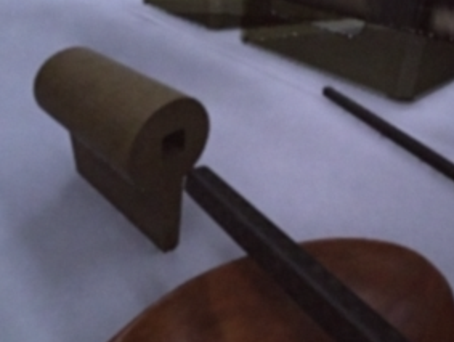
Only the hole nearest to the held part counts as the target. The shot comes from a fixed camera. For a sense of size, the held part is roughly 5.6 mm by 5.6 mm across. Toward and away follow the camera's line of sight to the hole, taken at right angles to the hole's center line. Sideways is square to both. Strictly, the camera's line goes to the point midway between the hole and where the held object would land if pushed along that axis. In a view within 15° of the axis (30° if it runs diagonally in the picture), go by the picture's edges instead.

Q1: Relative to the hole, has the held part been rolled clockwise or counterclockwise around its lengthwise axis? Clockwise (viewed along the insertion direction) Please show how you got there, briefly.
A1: Across its leading end, its midline runs from (190, 187) to (196, 164)
Matched to the hole, that would run from (192, 186) to (193, 165)
So it's rolled about 12° clockwise
Answer: clockwise

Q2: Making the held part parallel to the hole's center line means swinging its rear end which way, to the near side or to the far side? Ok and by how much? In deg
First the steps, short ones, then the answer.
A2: If it were straight, the held part would be seen about 54° from end-on
It's seen about 51° from end-on
Its rear end leans 54 - 51 = 3° to the near side, so its leading end points to the far side
Answer: 3° to the far side

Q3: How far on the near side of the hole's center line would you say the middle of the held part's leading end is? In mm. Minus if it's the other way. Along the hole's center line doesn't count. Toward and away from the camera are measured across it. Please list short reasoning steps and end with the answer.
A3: Leading end at (193, 175), hole at (173, 144)
Gap along the axis ≈ 6.7 mm
Pushed straight in, it lands at (173, 162)
Its miss has a component of 10.5 px to the far side
Scale that way ≈ 2.85 px/mm
Offset = 10.5 / 2.85 = 3.7 mm
Answer: -3.7

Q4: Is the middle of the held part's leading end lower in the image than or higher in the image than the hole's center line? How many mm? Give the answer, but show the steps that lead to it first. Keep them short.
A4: Leading end at (193, 175), hole at (173, 144)
Gap along the axis ≈ 6.7 mm
Pushed straight in, it lands at (173, 162)
Its miss has a component of 15.2 px toward the bottom of the picture
Scale that way ≈ 4.68 px/mm
Offset = 15.2 / 4.68 = 3.2 mm
Answer: 3.2 mm lower
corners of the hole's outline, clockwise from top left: (161, 137), (185, 126), (185, 151), (161, 163)
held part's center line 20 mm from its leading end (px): (255, 233)
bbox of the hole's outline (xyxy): [161, 126, 185, 163]
